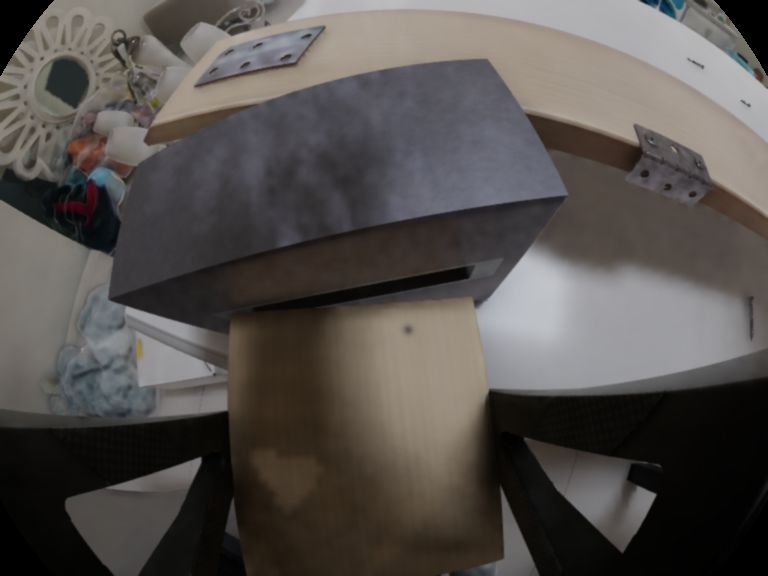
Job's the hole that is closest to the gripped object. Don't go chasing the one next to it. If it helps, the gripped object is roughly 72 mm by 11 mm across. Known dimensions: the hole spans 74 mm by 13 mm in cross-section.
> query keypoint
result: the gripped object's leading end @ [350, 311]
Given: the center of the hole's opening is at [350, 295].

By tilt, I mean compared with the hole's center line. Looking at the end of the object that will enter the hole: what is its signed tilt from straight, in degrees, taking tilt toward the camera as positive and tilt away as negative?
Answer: -6°
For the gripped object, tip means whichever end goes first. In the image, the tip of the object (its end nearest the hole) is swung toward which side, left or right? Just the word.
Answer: right
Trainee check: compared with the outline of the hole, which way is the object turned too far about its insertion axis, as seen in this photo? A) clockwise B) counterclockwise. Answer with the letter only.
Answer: A
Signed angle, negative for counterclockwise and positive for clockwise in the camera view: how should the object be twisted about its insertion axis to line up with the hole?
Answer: -11°
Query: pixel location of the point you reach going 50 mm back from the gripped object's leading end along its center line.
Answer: [364, 484]
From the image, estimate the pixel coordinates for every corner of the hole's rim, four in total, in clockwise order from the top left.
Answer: [233, 311], [475, 264], [469, 278], [253, 318]
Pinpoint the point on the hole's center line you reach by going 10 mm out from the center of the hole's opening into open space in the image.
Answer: [354, 328]
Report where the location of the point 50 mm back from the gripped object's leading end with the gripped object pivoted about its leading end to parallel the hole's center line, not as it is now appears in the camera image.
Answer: [376, 478]
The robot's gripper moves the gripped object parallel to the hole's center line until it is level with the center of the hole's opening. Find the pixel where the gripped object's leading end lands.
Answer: [348, 296]
